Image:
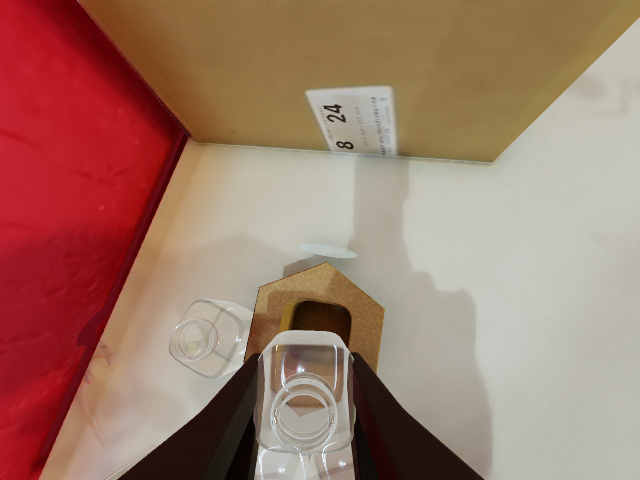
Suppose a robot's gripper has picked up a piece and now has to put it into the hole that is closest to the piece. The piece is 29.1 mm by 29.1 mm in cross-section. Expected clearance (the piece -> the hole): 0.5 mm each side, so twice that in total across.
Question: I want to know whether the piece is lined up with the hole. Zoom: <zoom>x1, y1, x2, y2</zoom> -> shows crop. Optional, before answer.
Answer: <zoom>170, 210, 420, 460</zoom>
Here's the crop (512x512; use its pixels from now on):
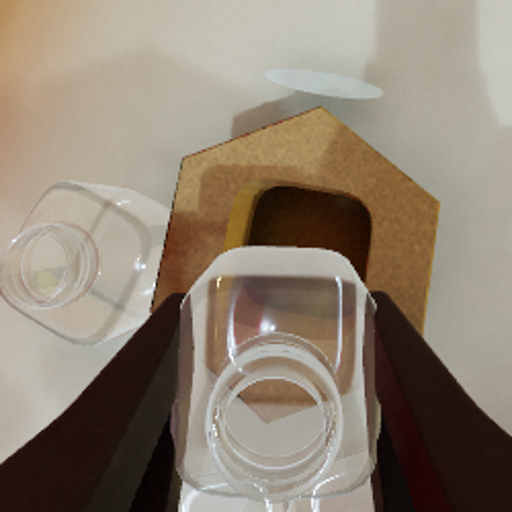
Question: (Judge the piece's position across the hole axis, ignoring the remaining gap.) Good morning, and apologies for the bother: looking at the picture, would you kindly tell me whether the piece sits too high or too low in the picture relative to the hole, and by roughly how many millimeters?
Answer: Too low, by 11.9 mm
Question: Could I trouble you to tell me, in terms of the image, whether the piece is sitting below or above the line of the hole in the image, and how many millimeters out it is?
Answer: Below, 11.9 mm
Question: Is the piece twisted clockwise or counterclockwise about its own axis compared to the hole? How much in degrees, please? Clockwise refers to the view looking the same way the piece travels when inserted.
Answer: counterclockwise, 8 deg
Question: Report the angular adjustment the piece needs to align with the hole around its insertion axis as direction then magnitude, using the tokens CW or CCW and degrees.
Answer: CW 8
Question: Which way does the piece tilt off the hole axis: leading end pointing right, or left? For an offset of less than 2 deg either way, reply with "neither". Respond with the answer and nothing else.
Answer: left
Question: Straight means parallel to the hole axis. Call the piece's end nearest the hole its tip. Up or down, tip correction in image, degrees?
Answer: Down 4°
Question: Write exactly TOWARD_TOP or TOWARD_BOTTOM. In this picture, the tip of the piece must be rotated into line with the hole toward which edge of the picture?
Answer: TOWARD_BOTTOM
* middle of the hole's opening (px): [294, 257]
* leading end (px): [281, 321]
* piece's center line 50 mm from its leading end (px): [275, 407]
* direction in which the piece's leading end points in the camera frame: [-0.02, 0.16, 0.99]
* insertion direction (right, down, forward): [0.08, 0.23, 0.97]
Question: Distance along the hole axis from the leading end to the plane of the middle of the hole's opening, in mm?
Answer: Unclear when looking along the axis: about 0 to 9 mm. A side view would help.
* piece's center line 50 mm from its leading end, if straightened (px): [233, 377]
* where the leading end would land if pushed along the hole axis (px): [284, 318]
